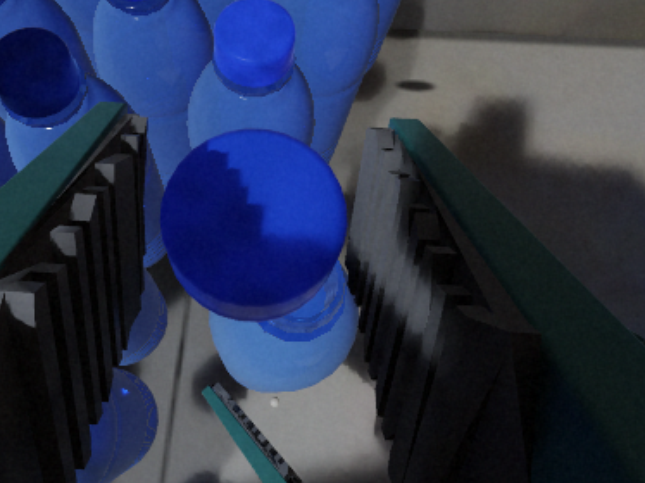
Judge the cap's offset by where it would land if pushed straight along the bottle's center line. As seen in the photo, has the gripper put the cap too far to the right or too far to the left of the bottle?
It has put it too far to the left.
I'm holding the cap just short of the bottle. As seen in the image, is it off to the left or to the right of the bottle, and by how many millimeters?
To the left, 15.4 mm
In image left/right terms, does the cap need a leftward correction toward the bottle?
No
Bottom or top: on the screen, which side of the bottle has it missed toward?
bottom
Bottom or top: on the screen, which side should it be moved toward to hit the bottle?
top
